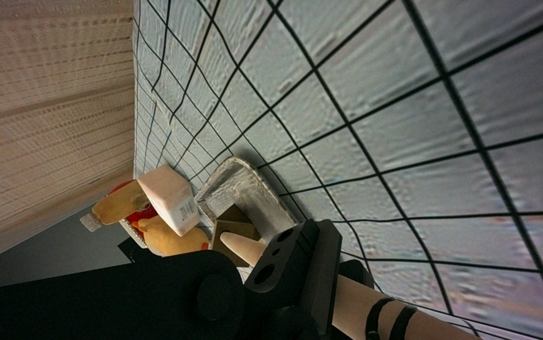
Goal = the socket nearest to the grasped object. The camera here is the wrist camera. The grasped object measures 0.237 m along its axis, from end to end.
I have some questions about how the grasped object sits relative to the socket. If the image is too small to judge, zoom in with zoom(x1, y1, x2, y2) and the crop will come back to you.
zoom(170, 180, 270, 280)
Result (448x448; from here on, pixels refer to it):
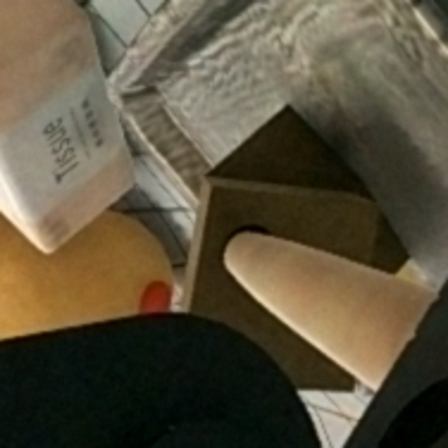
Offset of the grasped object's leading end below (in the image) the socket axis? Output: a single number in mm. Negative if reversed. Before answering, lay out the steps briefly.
Leading end at (246, 254), socket at (251, 253)
Gap along the axis ≈ 2.9 mm
Pushed straight in, it lands at (245, 252)
Its miss has a component of 1.1 px toward the top of the picture
Scale that way ≈ 3.88 px/mm
Offset = 1.1 / 3.88 = 0.3 mm
So: -0.3
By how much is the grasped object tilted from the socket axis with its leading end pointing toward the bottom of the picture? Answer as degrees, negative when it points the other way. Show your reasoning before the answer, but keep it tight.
Leading end at (246, 254)
50 mm back along its center line: (283, 274)
If it were straight, that would be at (268, 287)
The difference has a component of 12.1 px toward the top of the picture
At about 4.9 px/mm, that's 12.1 / 4.9 = 2.5 mm
Its back end leans asin(2.5 / 50) = 3° that way, so its leading end points toward the bottom of the picture
So: 3
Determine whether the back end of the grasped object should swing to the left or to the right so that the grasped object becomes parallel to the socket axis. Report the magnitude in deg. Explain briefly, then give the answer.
Leading end at (246, 254)
50 mm back along its center line: (283, 274)
If it were straight, that would be at (268, 287)
The difference has a component of 14.7 px to the right
At about 4.72 px/mm, that's 14.7 / 4.72 = 3.1 mm
Its back end leans asin(3.1 / 50) = 4° that way, so its leading end points to the left
So: 4° left
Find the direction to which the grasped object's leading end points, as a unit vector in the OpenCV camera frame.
[-0.37, 0.22, 0.90]
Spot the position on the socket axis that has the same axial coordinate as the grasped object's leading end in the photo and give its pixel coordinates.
(252, 255)
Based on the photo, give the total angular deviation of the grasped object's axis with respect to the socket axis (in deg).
5
